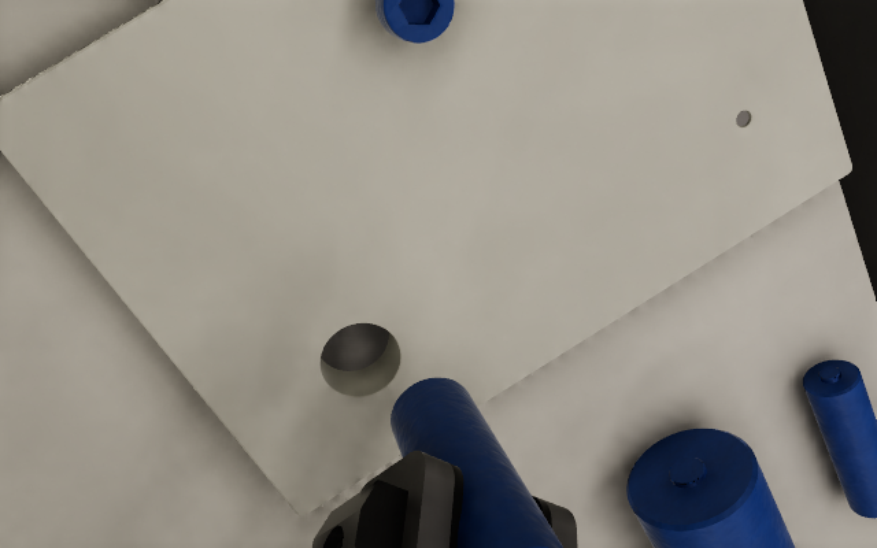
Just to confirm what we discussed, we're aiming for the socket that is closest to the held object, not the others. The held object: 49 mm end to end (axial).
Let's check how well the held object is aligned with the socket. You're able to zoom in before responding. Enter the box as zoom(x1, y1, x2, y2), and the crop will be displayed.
zoom(210, 188, 570, 548)
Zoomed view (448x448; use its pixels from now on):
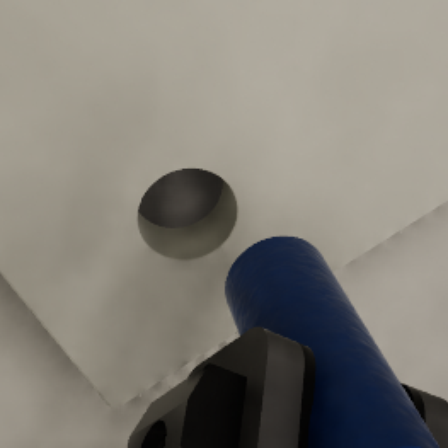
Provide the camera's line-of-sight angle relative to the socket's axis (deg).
27 degrees
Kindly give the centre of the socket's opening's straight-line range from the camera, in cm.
16.9 cm
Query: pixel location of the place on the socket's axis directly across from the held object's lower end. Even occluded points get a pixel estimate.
(214, 285)
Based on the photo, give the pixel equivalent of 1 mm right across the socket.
6.0
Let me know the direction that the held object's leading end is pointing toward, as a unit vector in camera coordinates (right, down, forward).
[-0.26, -0.34, 0.91]
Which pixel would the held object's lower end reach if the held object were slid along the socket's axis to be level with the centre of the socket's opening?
(242, 213)
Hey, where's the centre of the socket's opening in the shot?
(188, 215)
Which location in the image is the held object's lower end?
(276, 281)
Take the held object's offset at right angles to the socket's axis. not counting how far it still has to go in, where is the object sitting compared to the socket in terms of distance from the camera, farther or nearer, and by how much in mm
farther, 3.8 mm
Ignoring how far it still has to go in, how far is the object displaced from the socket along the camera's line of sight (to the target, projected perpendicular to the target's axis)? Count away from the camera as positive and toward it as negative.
+3.8 mm
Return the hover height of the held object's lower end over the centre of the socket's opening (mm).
24.0 mm
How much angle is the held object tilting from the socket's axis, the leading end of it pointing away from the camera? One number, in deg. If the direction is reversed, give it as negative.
-1
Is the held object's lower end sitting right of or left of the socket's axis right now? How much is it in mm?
Right, 8.6 mm
